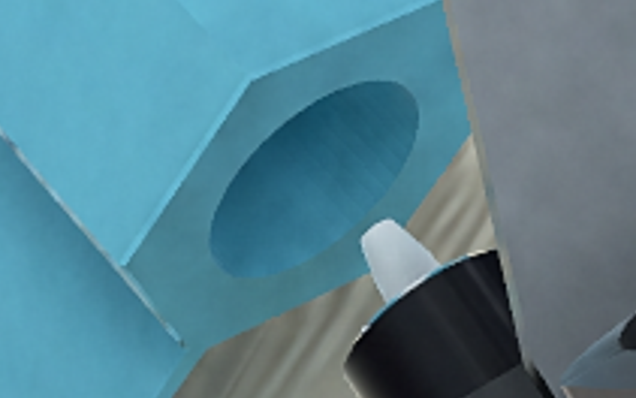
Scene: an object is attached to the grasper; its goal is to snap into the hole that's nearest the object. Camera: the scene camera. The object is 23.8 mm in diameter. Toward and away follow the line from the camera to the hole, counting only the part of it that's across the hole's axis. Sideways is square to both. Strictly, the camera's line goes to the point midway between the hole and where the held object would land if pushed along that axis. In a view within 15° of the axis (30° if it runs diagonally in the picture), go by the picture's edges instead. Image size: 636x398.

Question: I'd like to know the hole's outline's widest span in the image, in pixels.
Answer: 261 px
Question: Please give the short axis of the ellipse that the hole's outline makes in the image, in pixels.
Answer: 124 px
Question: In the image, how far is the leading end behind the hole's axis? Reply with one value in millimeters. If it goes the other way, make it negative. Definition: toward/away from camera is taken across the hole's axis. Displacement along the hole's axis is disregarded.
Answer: 3
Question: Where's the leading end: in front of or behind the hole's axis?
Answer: behind
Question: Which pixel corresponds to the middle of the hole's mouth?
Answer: [315, 180]
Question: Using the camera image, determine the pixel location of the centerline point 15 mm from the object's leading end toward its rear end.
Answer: [451, 339]
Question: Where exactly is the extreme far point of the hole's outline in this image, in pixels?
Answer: [356, 224]
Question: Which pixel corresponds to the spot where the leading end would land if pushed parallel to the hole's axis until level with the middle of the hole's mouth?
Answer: [331, 182]
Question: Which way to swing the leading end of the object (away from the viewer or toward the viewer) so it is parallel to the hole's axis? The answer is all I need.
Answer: away
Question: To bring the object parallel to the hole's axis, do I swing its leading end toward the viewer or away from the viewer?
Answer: away
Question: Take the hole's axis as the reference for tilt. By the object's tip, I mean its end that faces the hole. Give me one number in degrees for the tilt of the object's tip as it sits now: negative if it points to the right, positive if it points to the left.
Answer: -7°
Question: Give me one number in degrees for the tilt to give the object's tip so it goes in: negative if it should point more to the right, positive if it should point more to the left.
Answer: +7°
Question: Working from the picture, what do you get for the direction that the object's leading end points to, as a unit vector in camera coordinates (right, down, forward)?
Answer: [-0.51, -0.74, 0.44]
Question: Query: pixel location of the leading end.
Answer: [377, 232]
